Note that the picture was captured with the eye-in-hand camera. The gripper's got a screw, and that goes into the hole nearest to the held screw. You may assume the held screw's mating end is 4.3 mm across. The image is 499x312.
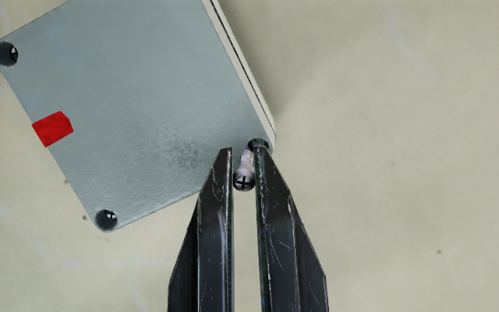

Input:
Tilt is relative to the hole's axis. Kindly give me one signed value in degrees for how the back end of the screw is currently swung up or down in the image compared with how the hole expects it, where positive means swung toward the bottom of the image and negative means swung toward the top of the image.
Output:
+5°
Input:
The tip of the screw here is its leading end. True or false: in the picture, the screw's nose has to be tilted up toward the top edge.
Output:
False
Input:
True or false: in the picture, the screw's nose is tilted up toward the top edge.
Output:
True
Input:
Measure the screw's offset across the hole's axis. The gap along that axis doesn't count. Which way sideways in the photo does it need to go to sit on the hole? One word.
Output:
right
